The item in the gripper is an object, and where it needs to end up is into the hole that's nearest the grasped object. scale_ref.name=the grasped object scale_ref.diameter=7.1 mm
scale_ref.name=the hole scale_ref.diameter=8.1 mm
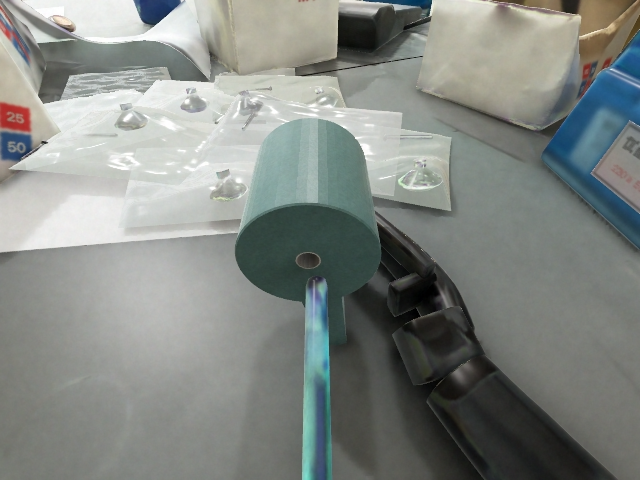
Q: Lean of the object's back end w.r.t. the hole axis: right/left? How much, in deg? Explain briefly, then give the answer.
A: Leading end at (316, 280)
50 mm back along its center line: (317, 451)
If it were straight, that would be at (314, 446)
The difference has a component of 2.5 px right
At about 4.12 px/mm, that's 2.5 / 4.12 = 0.6 mm
Its back end leans asin(0.6 / 50) = 1° that way, so its leading end points left
So: 1° right
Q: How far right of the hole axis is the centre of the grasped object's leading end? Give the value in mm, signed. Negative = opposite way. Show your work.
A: Leading end at (316, 280), hole at (308, 260)
Gap along the axis ≈ 9.1 mm
Pushed straight in, it lands at (316, 260)
Its miss has a component of 8.5 px right
Scale that way ≈ 2.79 px/mm
Offset = 8.5 / 2.79 = 3.0 mm
So: +3.0
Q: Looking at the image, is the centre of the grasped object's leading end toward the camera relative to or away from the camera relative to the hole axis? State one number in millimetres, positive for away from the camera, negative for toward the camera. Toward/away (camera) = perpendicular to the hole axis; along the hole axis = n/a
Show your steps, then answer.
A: Leading end at (316, 280), hole at (308, 260)
Gap along the axis ≈ 9.1 mm
Pushed straight in, it lands at (316, 260)
Its miss has a component of 0.8 px toward the camera
Scale that way ≈ 1.85 px/mm
Offset = 0.8 / 1.85 = 0.4 mm
So: -0.4
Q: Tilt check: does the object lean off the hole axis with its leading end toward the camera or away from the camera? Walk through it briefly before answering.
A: If it were straight, the object would be seen about 52° from end-on
It's seen about 58° from end-on
Its back end leans 58 - 52 = 6° away from the camera, so its leading end points toward the camera
So: Toward
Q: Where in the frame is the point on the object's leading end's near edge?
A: (316, 274)
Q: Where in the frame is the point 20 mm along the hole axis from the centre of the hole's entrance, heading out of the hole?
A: (306, 307)
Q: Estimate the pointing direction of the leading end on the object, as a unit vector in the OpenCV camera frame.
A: [-0.01, -0.78, 0.63]
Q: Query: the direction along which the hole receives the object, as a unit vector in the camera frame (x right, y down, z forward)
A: [0.00, -0.71, 0.71]
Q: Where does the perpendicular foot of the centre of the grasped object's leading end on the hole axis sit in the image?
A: (307, 280)
